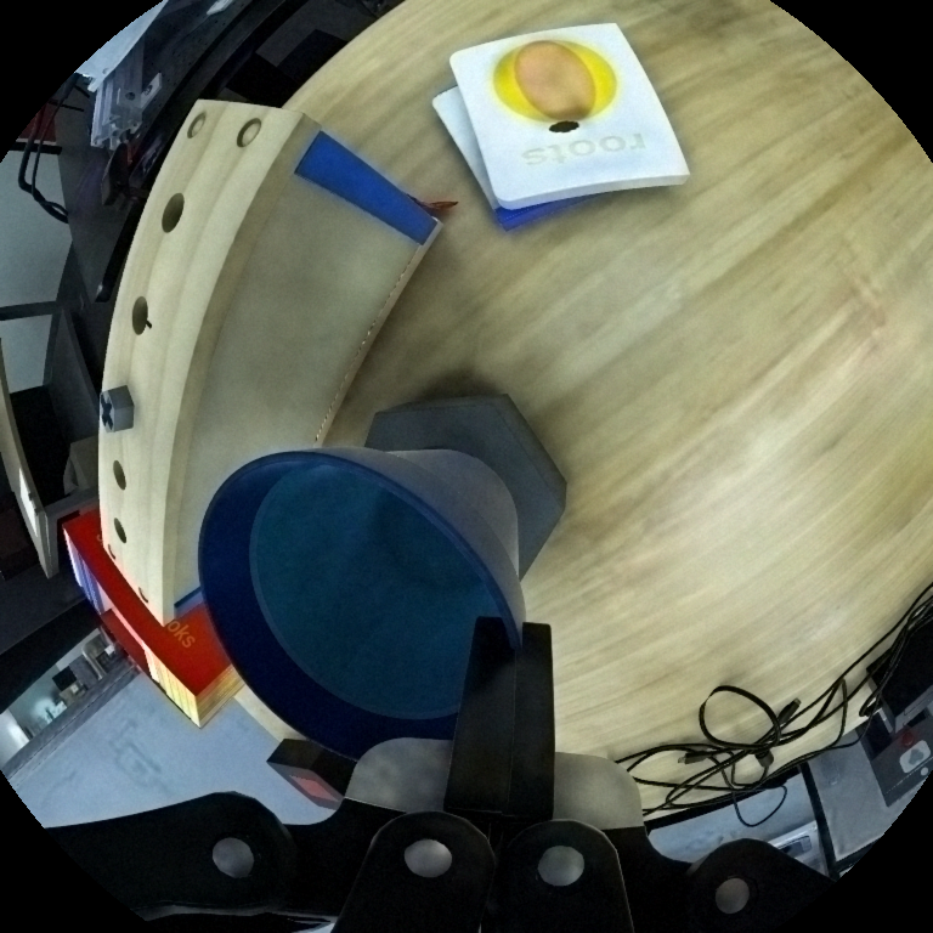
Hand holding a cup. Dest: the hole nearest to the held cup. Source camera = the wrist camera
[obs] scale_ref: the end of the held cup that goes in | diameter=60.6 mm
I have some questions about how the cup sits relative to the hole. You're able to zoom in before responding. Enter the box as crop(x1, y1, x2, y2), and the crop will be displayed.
crop(200, 310, 690, 800)
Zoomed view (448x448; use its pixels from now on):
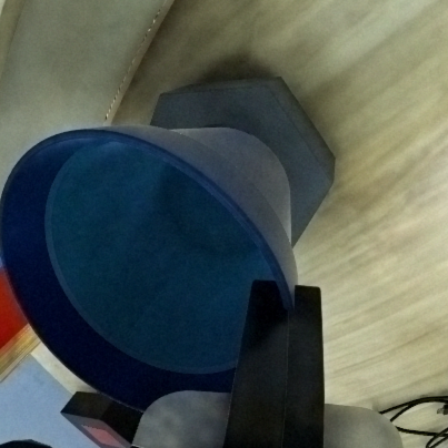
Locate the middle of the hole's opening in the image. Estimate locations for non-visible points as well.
[222, 183]
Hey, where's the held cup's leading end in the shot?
[223, 193]
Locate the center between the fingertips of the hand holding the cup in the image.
[282, 312]
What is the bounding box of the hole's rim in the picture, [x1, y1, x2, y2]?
[168, 124, 282, 235]
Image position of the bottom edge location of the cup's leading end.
[223, 252]
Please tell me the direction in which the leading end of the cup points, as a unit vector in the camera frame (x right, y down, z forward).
[0.23, -0.17, 0.96]
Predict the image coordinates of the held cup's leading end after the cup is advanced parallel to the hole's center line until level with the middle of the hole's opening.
[243, 167]
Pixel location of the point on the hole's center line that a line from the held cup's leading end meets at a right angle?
[199, 211]
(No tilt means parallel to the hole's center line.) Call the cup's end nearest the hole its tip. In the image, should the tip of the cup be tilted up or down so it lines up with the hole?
up
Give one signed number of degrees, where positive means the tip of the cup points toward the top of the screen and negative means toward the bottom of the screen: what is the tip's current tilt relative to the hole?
-7
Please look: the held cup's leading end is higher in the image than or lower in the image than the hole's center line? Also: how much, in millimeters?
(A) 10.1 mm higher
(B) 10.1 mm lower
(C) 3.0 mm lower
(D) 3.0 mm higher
A
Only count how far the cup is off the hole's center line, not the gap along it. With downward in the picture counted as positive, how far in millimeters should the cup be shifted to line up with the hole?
+10.1 mm
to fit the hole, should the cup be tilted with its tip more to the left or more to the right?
right
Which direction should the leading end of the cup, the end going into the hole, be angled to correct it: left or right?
right
